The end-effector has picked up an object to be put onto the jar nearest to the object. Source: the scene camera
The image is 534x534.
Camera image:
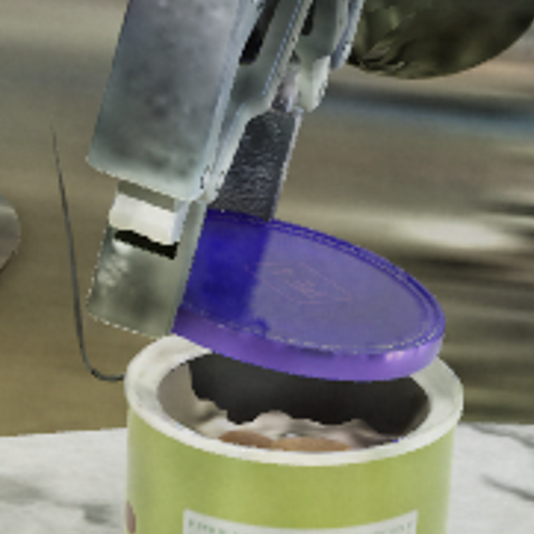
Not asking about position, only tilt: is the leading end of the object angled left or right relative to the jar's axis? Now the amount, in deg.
left, 11.6°

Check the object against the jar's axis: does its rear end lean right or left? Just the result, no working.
right

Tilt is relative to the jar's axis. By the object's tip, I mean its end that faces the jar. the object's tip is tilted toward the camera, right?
yes

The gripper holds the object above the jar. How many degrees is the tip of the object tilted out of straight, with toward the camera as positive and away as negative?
+2.3°
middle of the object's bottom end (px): [271, 305]
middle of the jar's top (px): [294, 383]
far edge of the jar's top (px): [297, 315]
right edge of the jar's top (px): [465, 392]
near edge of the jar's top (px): [290, 454]
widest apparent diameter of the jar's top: 339 px
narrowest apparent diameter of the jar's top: 137 px
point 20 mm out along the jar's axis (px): [298, 310]
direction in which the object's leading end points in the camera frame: [-0.25, 0.90, 0.36]
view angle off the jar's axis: 66.1°
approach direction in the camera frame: [-0.05, 0.91, 0.41]
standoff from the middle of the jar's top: 22.9 mm
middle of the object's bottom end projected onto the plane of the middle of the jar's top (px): [267, 389]
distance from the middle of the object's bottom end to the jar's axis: 8.2 mm
